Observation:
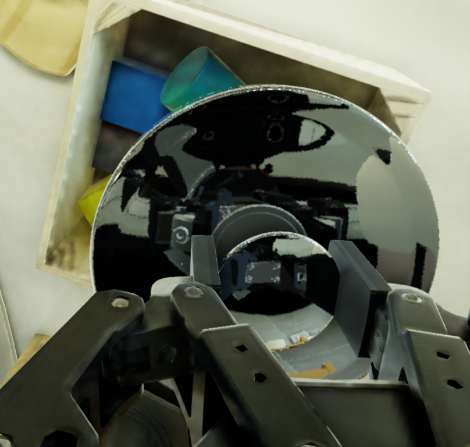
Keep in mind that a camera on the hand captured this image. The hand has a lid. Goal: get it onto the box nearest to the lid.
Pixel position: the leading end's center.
(256, 250)
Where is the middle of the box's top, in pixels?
(204, 194)
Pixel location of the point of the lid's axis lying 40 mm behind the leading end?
(276, 295)
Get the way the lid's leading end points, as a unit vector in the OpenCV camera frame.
[0.01, -0.30, 0.95]
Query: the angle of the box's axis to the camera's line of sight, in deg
22.5 deg
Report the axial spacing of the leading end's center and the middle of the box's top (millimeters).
16.6 mm
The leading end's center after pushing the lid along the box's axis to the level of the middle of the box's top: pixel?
(257, 232)
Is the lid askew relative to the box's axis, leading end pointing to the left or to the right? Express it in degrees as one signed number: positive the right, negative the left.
-8.7
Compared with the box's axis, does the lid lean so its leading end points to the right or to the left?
Left
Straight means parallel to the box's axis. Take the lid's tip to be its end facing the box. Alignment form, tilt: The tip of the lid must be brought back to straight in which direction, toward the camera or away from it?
The tip must be brought back 8.5° toward the camera.
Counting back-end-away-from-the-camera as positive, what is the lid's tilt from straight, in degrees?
-8.5 degrees
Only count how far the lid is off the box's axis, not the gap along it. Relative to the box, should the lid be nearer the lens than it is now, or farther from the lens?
Nearer
